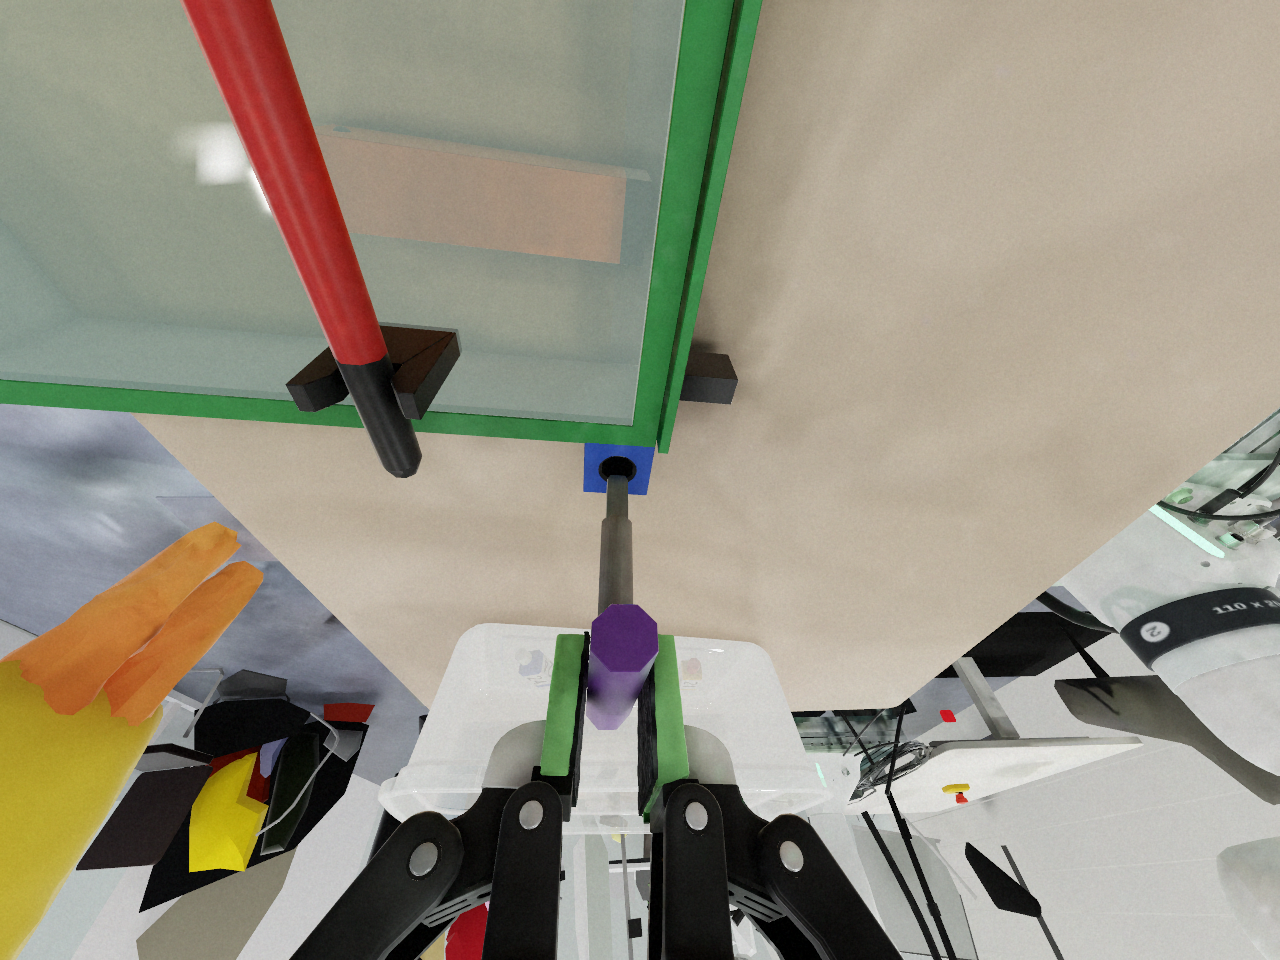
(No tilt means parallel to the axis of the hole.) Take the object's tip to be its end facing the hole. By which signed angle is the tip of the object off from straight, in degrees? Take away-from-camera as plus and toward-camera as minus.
-6°

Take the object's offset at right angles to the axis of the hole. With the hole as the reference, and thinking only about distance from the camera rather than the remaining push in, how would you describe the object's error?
Closer to the camera than the target

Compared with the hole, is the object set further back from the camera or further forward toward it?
Further forward
